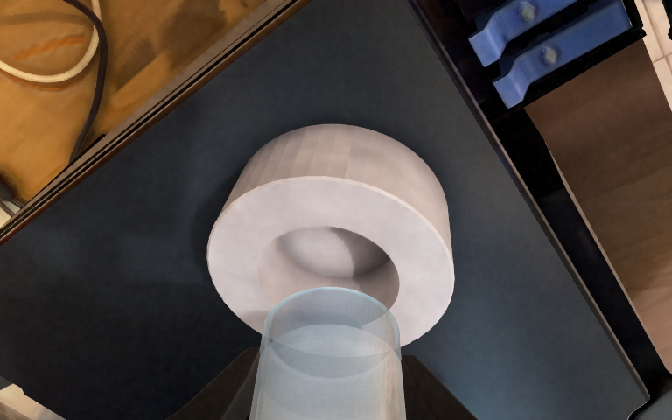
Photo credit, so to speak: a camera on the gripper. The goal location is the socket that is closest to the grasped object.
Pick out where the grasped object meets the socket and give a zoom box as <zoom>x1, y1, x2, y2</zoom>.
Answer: <zoom>200, 110, 510, 420</zoom>
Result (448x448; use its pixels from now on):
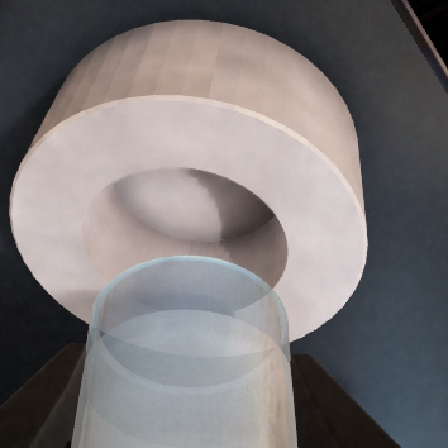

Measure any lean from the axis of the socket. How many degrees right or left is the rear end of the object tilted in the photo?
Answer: 6° right.

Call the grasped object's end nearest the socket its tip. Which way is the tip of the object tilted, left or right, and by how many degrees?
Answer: Left, 6 degrees

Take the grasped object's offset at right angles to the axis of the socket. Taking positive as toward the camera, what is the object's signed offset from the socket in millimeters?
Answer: -7.2 mm

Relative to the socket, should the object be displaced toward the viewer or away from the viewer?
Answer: Toward the viewer

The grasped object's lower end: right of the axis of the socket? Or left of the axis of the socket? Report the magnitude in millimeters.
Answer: 3.6 mm right

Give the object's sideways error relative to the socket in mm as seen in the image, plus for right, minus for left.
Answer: +3.6 mm

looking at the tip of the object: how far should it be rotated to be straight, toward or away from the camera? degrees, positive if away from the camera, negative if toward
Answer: -5°

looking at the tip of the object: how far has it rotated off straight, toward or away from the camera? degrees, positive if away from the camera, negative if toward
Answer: +5°

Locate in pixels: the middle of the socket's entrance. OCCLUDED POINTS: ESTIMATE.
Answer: (183, 247)

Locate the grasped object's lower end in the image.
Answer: (188, 328)

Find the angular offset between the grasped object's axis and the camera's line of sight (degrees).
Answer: 48

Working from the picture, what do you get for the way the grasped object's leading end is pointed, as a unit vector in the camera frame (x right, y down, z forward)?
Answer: [0.02, -0.54, 0.84]

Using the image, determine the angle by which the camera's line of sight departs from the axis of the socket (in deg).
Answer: 46

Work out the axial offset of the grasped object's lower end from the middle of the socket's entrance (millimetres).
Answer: 12.2

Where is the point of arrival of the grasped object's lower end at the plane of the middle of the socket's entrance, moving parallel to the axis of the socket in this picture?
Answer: (197, 277)

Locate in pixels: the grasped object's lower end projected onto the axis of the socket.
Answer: (173, 298)

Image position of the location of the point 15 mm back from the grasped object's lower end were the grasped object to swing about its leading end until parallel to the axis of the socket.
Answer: (176, 403)
